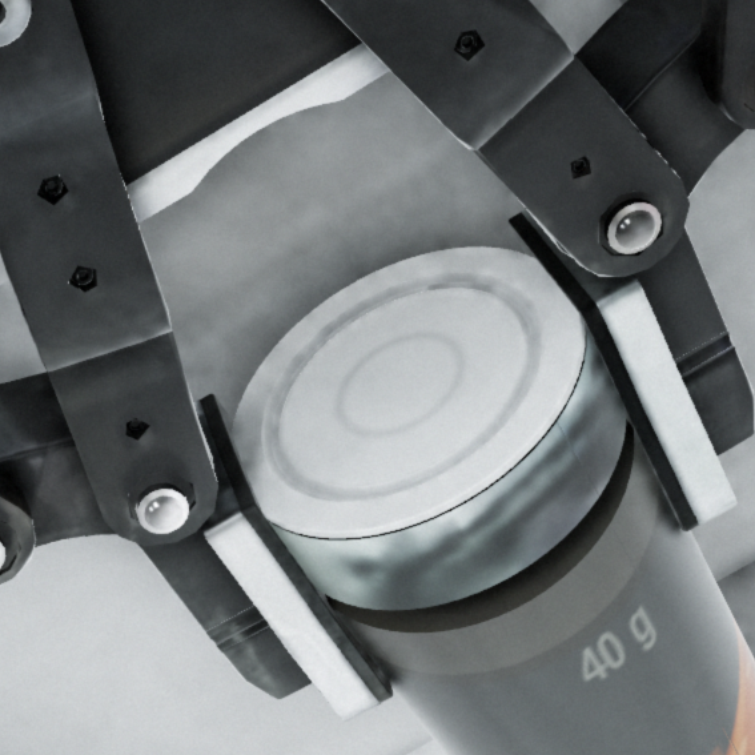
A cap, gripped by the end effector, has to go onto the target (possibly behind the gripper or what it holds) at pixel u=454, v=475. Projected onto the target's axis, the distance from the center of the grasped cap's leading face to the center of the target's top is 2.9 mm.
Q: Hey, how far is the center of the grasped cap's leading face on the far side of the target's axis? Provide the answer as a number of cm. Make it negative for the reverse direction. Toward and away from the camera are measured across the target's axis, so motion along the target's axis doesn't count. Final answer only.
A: -0.03
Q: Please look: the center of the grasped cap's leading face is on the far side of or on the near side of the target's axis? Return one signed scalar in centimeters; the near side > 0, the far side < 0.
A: +0.03
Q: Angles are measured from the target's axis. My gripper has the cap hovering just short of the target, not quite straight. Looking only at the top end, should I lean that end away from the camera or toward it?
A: Toward the camera.
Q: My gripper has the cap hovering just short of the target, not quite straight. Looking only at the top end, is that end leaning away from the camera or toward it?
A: Away from the camera.
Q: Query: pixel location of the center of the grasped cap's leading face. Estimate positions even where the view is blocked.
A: (447, 461)
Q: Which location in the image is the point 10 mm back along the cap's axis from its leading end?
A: (409, 400)
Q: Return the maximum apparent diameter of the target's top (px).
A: 364 px
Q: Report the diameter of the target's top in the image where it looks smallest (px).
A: 273 px
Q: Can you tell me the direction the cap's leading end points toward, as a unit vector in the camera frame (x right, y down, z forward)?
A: [0.49, 0.63, 0.61]
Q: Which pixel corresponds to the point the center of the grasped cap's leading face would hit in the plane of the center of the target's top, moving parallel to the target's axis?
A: (456, 476)
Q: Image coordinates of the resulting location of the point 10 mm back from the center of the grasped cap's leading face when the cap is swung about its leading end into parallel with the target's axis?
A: (412, 407)
